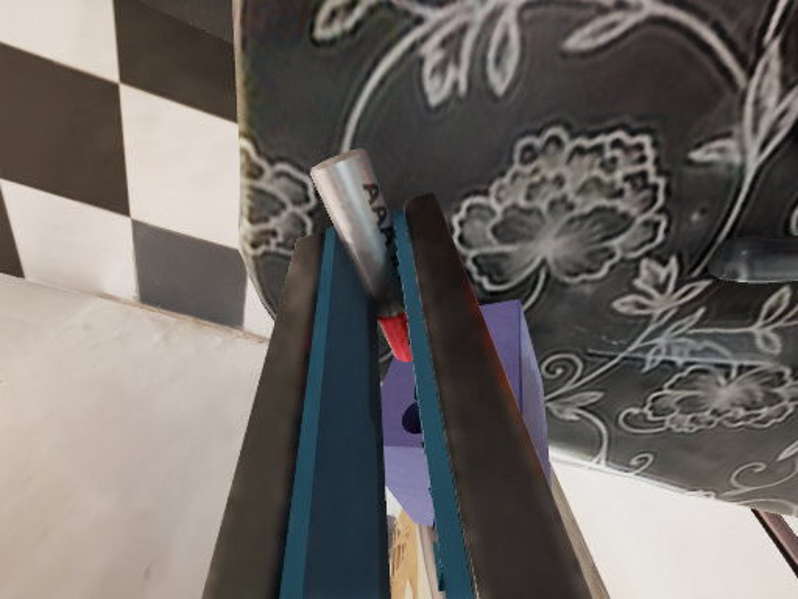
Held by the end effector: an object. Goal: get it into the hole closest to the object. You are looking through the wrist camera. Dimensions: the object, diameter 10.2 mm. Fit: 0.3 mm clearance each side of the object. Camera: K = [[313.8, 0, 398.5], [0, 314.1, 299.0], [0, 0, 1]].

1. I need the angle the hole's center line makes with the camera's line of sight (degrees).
44°
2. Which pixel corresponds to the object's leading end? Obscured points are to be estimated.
(416, 350)
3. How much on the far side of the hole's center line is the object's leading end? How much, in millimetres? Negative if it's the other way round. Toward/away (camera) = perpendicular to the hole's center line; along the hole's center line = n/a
-2.9
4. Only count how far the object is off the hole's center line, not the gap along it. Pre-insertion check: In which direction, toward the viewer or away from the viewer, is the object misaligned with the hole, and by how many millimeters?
Toward the viewer, 2.9 mm
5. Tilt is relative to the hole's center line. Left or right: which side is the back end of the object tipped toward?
Right
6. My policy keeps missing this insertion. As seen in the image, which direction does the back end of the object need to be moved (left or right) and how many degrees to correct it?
Left, 3 degrees
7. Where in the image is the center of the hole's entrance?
(420, 416)
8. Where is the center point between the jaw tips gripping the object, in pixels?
(380, 256)
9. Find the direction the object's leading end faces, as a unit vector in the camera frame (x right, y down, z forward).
[0.33, 0.81, 0.48]
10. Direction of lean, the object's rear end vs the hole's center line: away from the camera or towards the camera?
Towards
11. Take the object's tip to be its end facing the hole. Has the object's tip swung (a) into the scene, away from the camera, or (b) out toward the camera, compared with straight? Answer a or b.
a
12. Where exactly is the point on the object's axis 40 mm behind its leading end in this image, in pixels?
(346, 182)
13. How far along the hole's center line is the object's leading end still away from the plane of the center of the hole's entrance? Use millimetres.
21.9 mm
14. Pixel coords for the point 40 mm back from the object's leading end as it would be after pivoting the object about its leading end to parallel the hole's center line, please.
(334, 186)
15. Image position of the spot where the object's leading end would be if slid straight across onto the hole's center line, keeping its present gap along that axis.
(387, 358)
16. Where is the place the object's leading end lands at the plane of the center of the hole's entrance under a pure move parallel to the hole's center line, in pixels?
(446, 410)
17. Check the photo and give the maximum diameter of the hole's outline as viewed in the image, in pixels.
40 px
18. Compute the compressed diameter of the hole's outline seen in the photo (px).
30 px
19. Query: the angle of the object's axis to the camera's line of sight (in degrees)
52°
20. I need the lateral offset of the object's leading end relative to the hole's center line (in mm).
7.4 mm
